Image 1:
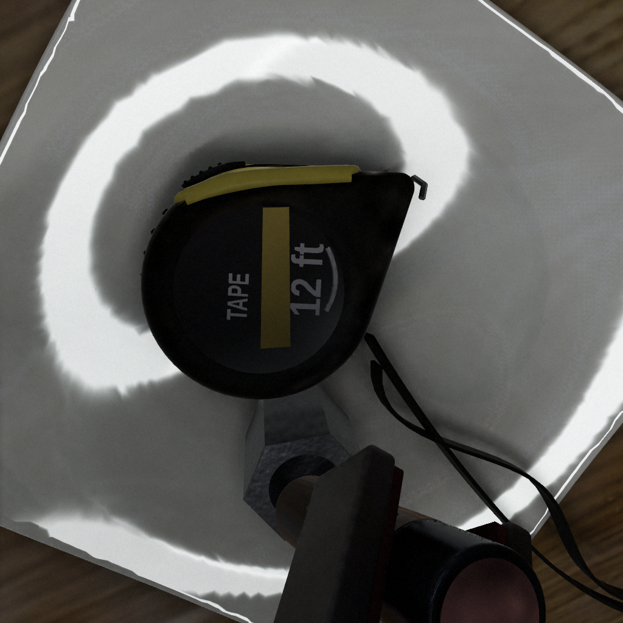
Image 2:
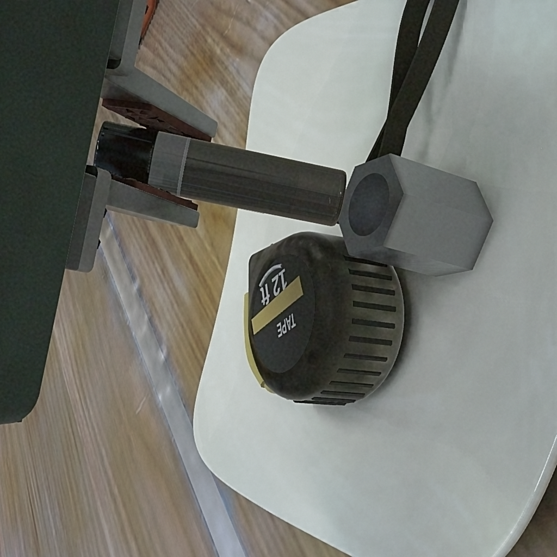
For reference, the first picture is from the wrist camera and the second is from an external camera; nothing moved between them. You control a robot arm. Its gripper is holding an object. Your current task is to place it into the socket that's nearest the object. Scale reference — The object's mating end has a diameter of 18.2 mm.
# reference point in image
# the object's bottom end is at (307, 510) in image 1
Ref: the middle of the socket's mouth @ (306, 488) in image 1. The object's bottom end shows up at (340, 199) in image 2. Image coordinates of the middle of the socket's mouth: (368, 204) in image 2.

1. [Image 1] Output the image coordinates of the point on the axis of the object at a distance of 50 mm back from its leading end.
(396, 563)
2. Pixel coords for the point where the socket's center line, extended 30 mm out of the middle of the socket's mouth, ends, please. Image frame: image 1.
(317, 562)
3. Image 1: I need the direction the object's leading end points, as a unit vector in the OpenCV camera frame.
[-0.32, 0.14, 0.94]
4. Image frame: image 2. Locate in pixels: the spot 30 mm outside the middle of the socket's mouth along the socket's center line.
(291, 182)
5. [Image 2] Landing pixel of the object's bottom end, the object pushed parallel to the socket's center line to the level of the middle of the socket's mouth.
(367, 207)
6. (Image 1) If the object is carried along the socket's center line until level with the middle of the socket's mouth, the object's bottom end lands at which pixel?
(304, 487)
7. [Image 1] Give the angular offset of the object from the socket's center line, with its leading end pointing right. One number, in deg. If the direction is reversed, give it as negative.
-16
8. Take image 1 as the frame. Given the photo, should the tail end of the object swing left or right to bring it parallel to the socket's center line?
Left
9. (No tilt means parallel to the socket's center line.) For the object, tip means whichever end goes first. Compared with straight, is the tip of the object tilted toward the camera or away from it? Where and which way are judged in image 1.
The tip is tilted 21° away from the camera.
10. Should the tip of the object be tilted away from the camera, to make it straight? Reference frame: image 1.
No
